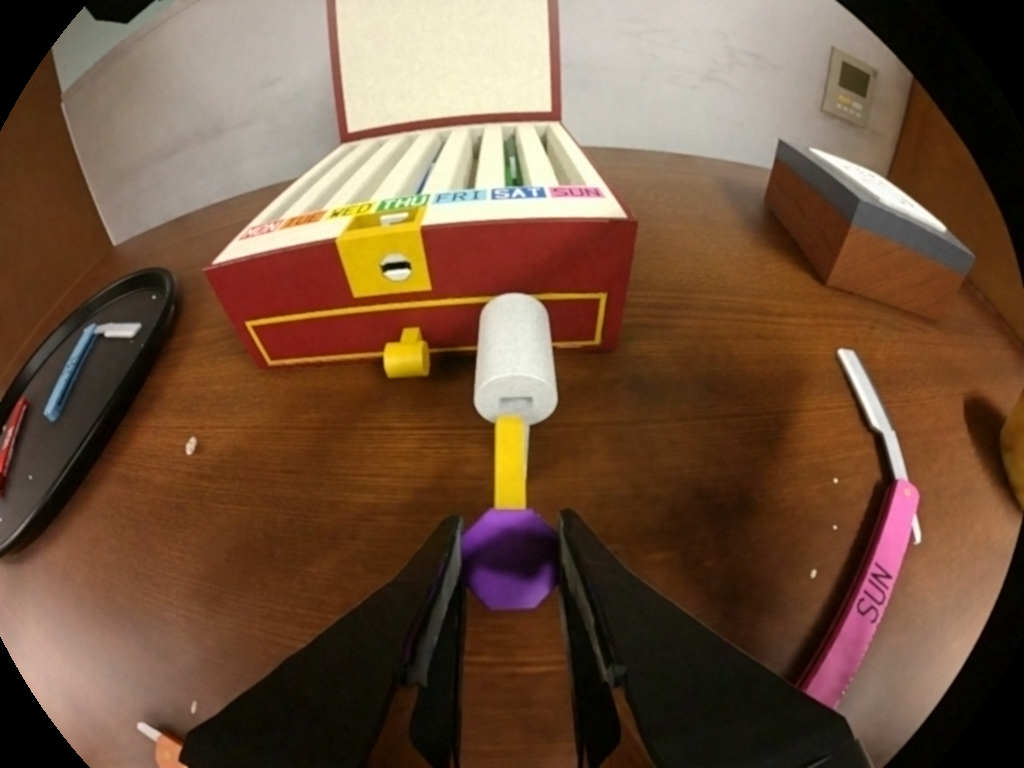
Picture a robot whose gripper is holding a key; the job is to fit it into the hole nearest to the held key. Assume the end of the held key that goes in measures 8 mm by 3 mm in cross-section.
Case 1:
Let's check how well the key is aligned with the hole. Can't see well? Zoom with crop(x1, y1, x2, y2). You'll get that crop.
crop(430, 370, 610, 550)
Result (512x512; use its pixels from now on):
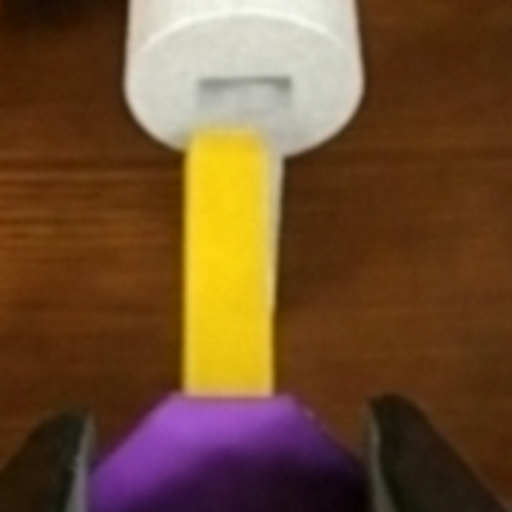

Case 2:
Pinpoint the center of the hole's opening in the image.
(243, 93)

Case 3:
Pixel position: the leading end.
(225, 131)

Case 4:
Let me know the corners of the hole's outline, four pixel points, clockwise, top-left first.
(192, 78), (293, 75), (293, 107), (195, 110)

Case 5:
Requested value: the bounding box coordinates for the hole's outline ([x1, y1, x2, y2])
[192, 75, 293, 110]

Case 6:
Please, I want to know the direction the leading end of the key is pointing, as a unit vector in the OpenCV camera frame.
[-0.01, -0.88, 0.47]

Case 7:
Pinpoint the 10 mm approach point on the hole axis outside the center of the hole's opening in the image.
(245, 172)

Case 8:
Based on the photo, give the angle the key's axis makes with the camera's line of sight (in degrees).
66 degrees

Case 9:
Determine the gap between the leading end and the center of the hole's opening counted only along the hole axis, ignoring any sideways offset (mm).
4.9 mm

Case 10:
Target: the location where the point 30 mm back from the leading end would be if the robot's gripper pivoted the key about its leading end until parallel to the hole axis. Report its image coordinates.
(227, 406)

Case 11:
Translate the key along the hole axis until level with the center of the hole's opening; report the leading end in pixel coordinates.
(225, 93)

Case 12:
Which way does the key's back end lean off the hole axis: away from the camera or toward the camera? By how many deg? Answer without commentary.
Away, 13 degrees

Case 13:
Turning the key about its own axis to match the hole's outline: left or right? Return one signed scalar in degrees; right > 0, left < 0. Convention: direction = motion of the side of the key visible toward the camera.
-8

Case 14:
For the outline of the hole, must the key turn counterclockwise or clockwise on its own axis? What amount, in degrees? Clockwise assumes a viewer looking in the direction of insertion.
Counterclockwise, 8 degrees

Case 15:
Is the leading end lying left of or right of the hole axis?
Left

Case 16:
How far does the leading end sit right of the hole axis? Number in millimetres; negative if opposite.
-1.9

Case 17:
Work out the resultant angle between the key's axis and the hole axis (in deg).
13 degrees
